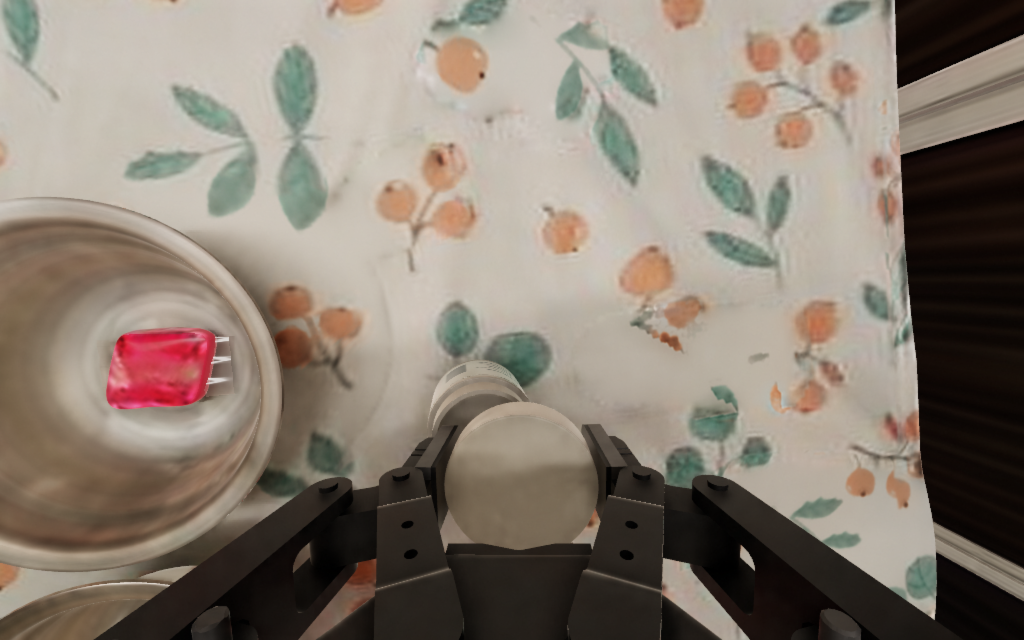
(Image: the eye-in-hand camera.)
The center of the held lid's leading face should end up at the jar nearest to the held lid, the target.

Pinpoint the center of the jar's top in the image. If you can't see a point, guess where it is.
(484, 440)
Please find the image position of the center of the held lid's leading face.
(521, 469)
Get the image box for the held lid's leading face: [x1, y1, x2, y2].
[451, 401, 592, 534]
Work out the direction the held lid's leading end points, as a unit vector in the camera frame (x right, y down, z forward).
[0.03, -0.12, 0.99]
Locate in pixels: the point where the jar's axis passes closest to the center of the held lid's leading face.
(488, 463)
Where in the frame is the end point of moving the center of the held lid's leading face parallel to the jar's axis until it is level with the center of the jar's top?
(513, 446)
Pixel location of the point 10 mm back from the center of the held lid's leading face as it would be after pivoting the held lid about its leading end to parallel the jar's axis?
(526, 484)
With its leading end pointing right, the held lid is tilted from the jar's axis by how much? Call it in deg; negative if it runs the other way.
10
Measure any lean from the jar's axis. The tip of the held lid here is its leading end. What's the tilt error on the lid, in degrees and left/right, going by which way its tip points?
10° right
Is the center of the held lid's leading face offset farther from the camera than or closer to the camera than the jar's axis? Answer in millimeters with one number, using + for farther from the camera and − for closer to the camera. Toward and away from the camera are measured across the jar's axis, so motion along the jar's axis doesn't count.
5.9
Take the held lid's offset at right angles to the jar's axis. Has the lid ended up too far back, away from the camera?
Yes
